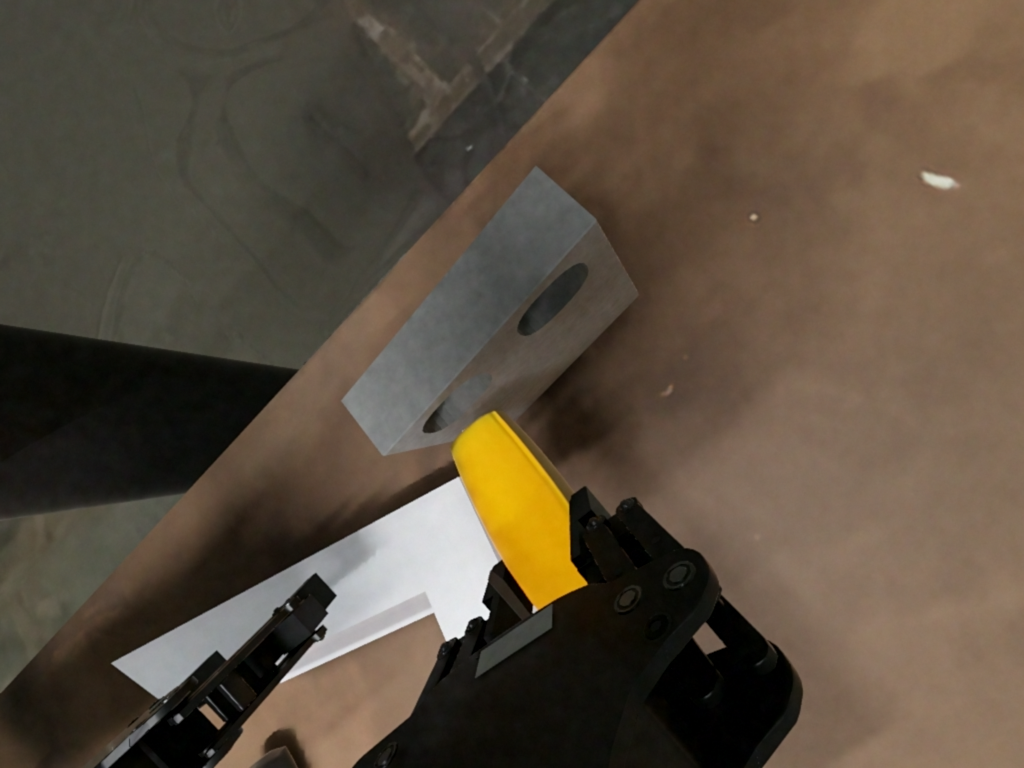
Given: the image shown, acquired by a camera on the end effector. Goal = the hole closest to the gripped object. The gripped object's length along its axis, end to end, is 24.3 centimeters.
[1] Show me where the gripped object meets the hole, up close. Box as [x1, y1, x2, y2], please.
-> [340, 330, 680, 670]
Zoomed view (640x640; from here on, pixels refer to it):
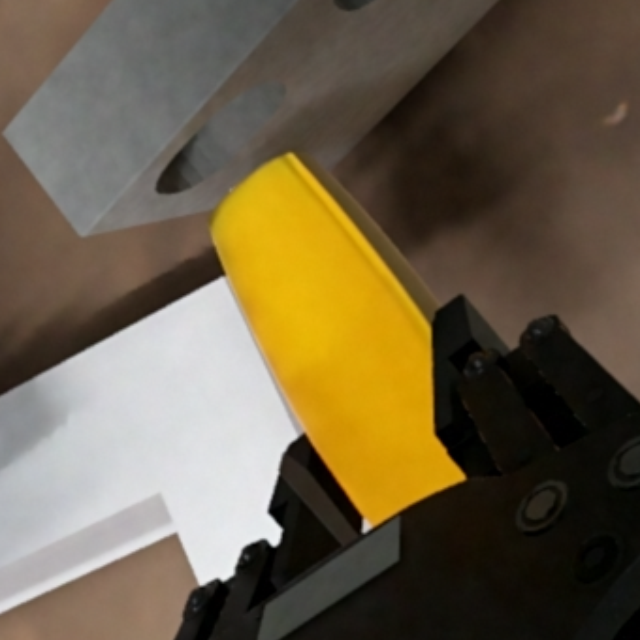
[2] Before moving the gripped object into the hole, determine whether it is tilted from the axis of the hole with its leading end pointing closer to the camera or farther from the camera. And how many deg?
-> 8 deg farther
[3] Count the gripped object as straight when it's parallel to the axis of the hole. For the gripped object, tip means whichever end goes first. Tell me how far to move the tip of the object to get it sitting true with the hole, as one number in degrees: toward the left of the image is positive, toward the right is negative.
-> 7°
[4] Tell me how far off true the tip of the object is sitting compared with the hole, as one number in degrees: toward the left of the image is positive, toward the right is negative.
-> -7°
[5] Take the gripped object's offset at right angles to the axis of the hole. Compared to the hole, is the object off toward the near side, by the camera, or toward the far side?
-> Toward the far side, 5.4 mm.
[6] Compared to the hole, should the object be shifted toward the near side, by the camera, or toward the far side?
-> Toward the near side, 5.4 mm.
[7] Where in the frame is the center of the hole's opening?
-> (222, 139)
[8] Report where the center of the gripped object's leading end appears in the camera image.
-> (254, 181)
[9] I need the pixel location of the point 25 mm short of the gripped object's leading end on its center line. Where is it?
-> (320, 283)
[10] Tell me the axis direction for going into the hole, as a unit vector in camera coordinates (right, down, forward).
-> [-0.65, -0.71, 0.27]
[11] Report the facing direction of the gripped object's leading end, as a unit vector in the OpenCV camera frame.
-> [-0.53, -0.74, 0.41]
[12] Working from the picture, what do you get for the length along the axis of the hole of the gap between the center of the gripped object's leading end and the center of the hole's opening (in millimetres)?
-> 9.4
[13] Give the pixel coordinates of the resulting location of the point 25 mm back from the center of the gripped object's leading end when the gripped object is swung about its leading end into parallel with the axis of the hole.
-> (334, 276)
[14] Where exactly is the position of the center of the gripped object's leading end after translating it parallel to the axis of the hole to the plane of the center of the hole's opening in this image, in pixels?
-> (225, 147)
